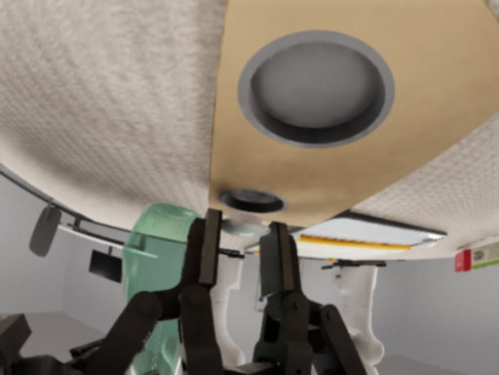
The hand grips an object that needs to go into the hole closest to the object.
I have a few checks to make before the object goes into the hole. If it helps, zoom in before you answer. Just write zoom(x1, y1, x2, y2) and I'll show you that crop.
zoom(160, 140, 290, 270)
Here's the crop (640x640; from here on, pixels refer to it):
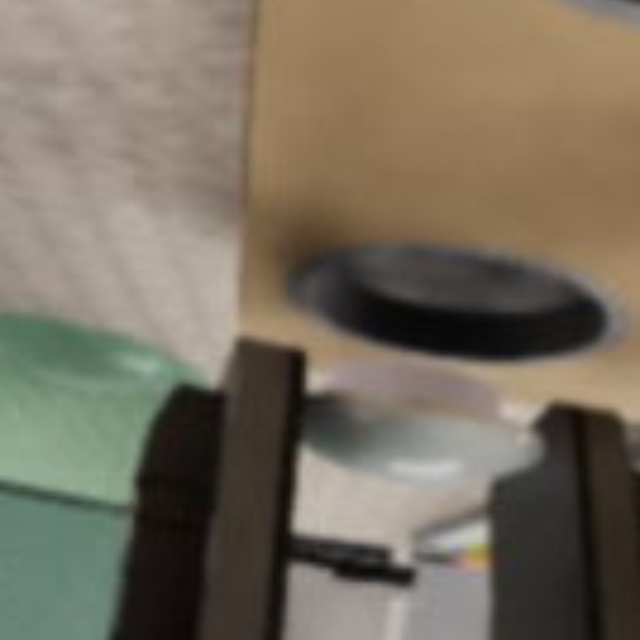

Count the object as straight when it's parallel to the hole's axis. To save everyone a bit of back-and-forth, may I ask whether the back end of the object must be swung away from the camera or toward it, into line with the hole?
Toward

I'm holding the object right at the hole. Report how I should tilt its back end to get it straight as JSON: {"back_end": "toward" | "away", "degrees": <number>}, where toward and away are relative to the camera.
{"back_end": "toward", "degrees": 2}

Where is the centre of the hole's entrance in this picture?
(456, 313)

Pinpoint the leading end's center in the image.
(414, 385)

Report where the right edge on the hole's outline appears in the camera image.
(606, 331)

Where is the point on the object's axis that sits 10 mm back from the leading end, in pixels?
(402, 475)

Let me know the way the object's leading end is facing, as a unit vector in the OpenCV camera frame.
[0.12, -0.92, 0.37]

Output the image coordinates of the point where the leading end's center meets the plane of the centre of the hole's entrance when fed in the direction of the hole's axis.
(424, 306)
